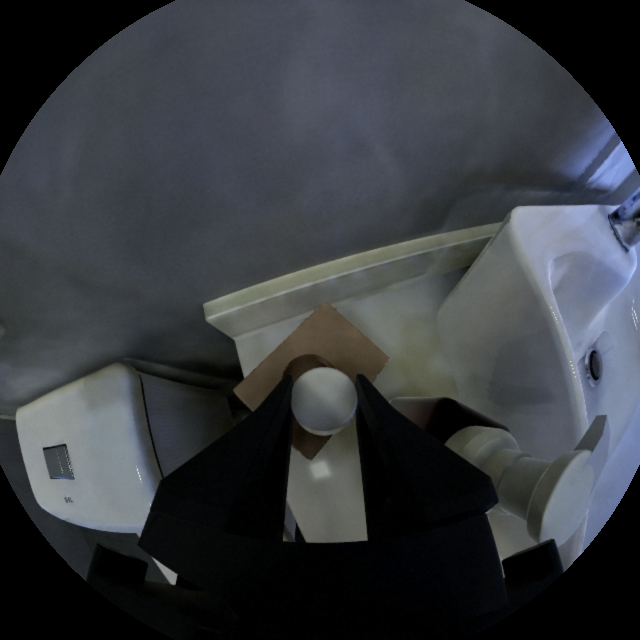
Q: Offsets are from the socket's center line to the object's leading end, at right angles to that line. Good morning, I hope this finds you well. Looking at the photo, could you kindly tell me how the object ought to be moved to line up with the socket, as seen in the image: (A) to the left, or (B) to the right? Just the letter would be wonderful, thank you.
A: A
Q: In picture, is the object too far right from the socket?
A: Yes
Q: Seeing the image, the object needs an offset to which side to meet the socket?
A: The left
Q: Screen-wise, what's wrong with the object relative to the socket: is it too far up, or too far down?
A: It's too far down on the screen.
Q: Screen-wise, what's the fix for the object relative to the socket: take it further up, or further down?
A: Take it further up on the screen.
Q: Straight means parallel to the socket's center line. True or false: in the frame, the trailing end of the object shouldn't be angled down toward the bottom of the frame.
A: False
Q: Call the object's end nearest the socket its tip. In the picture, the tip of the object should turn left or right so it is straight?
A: left
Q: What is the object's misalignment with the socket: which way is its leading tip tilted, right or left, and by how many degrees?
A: Right, 15 degrees
